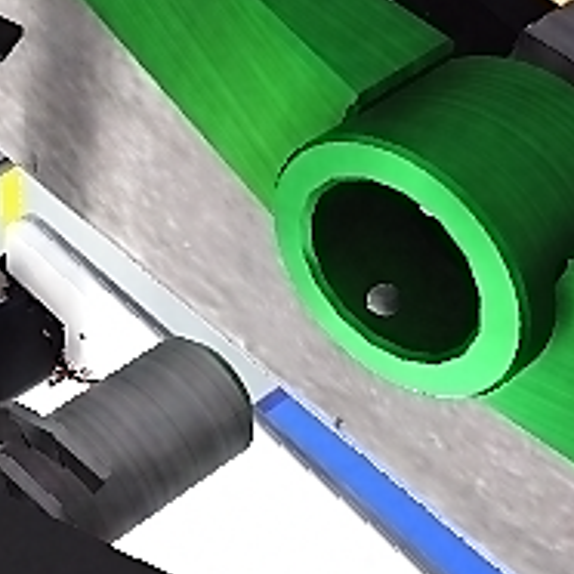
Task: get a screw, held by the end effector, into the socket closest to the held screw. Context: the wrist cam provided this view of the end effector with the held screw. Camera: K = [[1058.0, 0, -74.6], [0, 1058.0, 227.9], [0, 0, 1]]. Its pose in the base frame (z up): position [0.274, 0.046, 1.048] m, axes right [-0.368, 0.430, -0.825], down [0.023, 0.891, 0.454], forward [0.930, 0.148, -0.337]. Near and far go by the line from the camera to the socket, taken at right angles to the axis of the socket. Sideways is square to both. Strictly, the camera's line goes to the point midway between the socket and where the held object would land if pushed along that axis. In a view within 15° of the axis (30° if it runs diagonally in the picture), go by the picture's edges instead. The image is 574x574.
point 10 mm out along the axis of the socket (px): (314, 319)
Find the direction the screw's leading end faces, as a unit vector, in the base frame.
[-0.02, 0.00, -1.00]
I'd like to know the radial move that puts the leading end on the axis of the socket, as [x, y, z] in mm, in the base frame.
[2.6, 1.3, 0.0]
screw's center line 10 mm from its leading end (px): (131, 442)
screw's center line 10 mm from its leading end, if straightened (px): (132, 443)
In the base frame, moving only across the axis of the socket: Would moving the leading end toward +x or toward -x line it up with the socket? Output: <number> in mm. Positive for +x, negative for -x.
2.6
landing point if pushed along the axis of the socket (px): (399, 260)
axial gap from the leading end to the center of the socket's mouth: 24.5 mm
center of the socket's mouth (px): (383, 271)
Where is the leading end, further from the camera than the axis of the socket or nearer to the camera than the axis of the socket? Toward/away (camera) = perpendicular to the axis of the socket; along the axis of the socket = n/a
nearer
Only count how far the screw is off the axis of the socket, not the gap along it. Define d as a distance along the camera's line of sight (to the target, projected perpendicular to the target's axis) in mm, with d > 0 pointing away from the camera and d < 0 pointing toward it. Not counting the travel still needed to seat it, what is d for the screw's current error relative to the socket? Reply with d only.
-2.9
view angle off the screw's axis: 63°
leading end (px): (216, 385)
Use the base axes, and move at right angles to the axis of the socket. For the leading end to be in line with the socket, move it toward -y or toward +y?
+y
